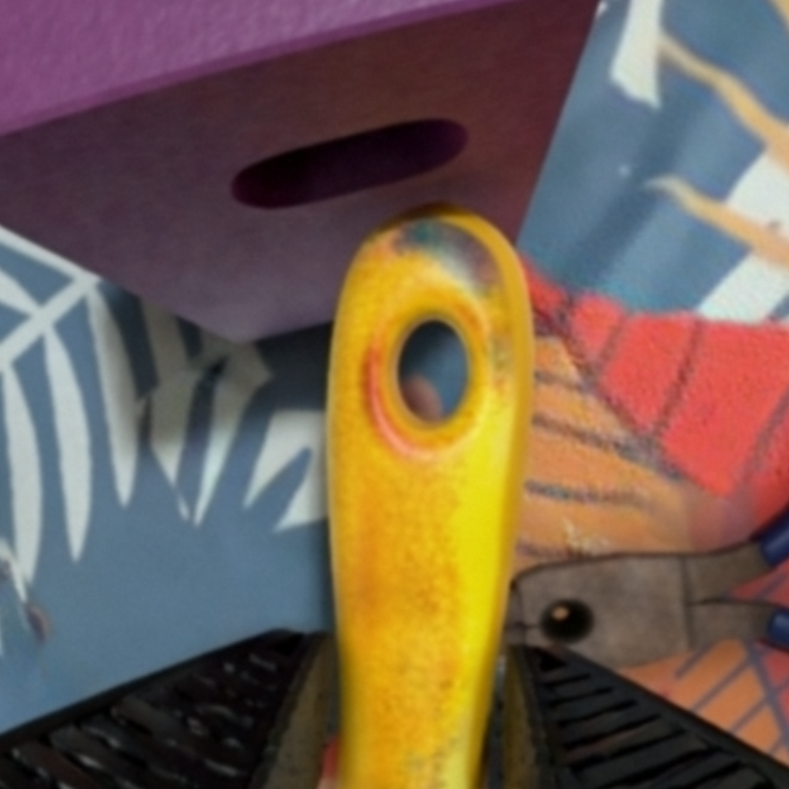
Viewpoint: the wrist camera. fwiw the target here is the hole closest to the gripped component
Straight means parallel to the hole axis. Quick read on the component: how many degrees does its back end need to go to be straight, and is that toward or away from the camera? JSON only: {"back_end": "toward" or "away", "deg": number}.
{"back_end": "toward", "deg": 4.2}

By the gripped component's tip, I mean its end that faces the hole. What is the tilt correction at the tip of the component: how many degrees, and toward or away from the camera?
4.2° away from the camera

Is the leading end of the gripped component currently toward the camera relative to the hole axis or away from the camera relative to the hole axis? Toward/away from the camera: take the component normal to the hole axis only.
away

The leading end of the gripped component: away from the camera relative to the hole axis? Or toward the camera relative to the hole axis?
away

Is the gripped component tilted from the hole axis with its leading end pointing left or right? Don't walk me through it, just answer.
right
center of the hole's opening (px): (350, 167)
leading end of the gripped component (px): (441, 201)
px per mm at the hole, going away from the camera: 3.5
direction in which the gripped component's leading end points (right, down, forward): [0.05, -0.99, 0.12]
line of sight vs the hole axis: 73.0°
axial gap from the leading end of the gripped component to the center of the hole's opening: 2.0 mm
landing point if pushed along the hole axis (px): (436, 181)
